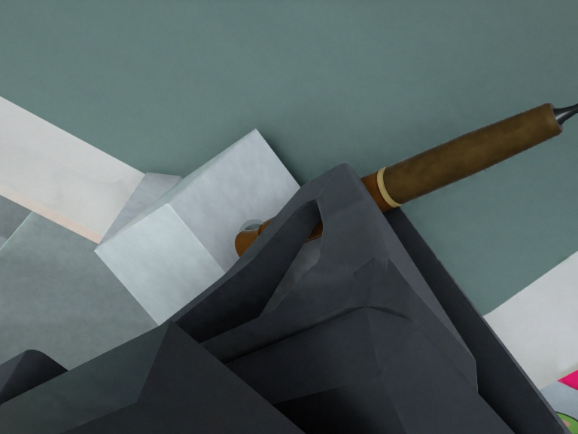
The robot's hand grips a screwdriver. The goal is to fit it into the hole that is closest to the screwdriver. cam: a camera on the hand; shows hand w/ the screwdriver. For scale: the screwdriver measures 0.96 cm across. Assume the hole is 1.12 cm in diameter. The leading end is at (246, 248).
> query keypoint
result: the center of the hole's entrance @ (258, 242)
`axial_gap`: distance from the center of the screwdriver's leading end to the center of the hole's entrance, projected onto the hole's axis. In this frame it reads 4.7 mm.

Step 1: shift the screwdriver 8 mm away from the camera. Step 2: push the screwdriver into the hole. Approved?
Not yet. Tilt the screwdriver's back end 11.9° toward the camera, pivoting on its leading end. Then make that move, and guide it straight in.
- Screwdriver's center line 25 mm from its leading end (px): (315, 219)
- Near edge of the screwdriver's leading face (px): (235, 252)
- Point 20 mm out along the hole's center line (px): (300, 224)
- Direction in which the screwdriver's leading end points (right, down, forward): [-0.73, 0.32, 0.60]
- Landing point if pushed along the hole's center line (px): (237, 252)
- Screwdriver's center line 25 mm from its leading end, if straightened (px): (302, 224)
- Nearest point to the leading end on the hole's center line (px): (267, 238)
